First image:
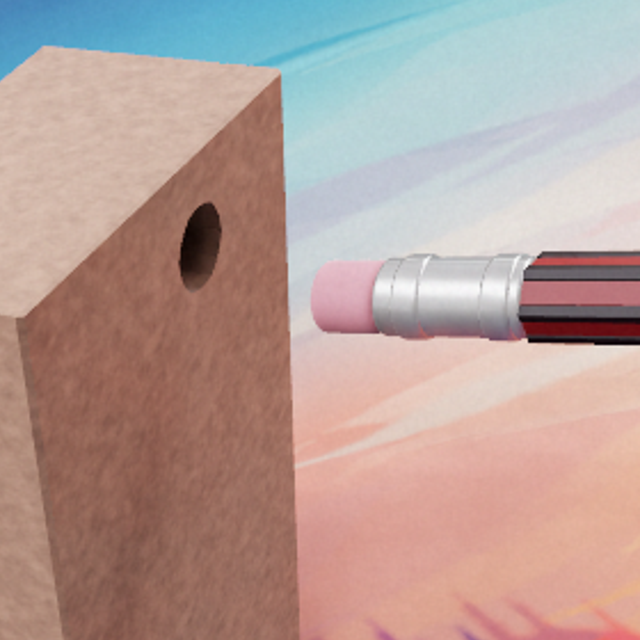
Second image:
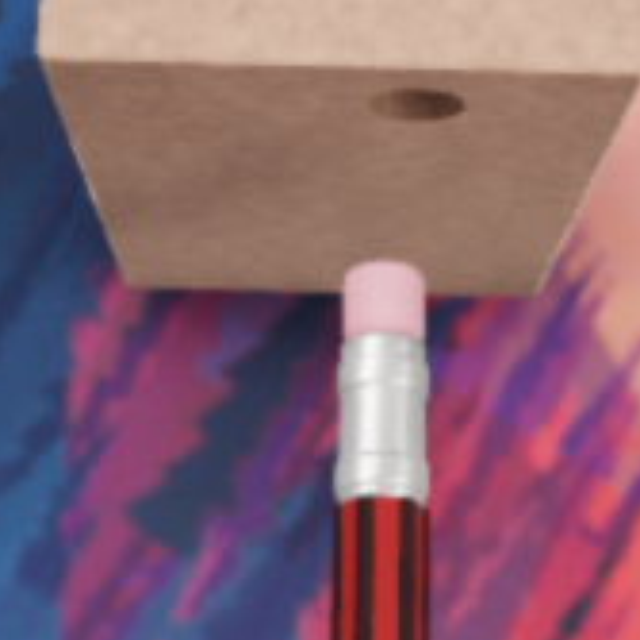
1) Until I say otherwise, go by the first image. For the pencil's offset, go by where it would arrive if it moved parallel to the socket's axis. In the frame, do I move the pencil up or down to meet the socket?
up

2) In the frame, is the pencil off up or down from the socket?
down

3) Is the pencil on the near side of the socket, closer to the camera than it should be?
Yes

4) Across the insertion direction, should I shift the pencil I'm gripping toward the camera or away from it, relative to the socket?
I should shift it away from the camera.

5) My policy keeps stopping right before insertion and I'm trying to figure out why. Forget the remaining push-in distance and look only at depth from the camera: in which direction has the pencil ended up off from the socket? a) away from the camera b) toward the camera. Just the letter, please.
b

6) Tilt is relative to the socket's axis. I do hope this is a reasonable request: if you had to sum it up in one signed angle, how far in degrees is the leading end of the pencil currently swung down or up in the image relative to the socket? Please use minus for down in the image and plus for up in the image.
-8°

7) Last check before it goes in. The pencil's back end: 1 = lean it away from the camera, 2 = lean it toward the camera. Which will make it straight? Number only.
1
